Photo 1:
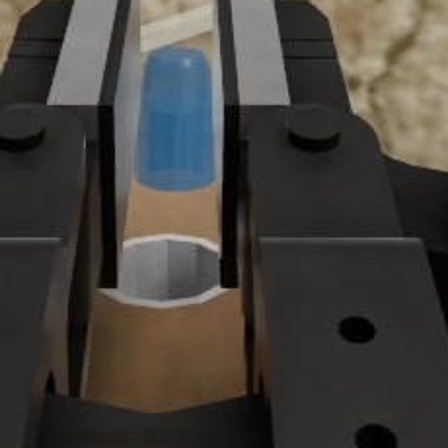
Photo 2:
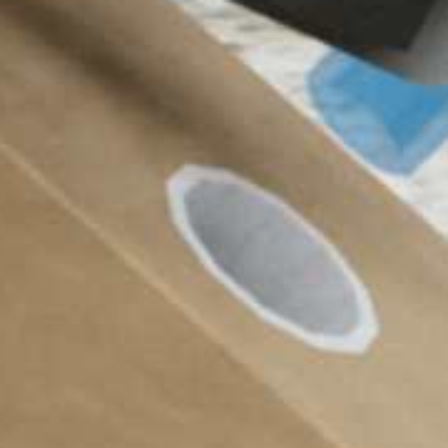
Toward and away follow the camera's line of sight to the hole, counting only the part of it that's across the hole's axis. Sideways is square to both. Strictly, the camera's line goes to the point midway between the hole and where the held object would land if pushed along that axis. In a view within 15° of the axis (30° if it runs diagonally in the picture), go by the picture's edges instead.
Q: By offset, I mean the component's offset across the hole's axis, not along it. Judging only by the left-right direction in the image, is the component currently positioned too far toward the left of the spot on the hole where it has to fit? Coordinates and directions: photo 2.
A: Yes
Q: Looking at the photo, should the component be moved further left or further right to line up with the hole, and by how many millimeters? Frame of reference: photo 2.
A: Further right, 1.6 mm
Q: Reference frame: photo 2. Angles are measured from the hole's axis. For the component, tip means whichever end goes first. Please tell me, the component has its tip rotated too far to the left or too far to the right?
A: Too far to the left.
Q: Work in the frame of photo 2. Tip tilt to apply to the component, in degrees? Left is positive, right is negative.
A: -4°
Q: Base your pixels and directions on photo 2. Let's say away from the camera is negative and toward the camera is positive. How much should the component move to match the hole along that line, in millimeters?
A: -2.0 mm
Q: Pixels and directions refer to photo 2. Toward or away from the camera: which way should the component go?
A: Away from the camera
